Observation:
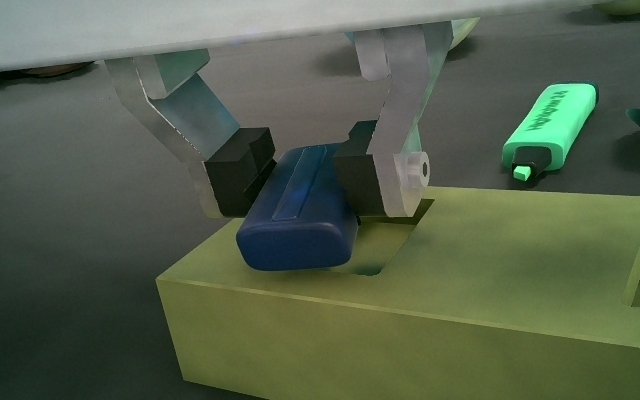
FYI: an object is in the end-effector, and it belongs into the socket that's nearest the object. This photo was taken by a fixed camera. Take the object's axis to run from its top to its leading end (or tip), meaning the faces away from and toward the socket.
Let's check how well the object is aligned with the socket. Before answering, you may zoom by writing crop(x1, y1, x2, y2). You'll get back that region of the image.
crop(180, 10, 570, 400)
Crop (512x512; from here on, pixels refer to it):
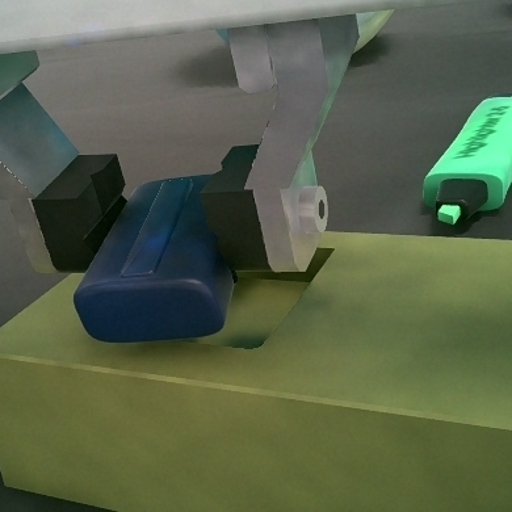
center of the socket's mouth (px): x=235, y=289
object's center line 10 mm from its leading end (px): x=166, y=236
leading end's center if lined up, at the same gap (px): x=230, y=257
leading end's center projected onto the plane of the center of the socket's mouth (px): x=185, y=313
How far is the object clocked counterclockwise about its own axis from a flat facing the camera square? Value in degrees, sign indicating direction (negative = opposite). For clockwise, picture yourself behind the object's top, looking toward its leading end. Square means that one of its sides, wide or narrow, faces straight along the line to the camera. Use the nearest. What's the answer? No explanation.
-21
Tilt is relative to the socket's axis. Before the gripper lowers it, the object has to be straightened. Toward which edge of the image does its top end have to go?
Right
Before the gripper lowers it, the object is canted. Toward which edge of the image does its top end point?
Left
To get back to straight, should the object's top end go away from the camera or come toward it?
Away
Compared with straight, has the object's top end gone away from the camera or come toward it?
Toward
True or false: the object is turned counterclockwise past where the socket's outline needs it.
True
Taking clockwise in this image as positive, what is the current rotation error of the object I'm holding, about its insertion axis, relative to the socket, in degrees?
-15°
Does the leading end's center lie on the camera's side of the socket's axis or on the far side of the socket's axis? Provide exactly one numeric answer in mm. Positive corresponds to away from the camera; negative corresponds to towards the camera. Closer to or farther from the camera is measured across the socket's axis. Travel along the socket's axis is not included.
-7
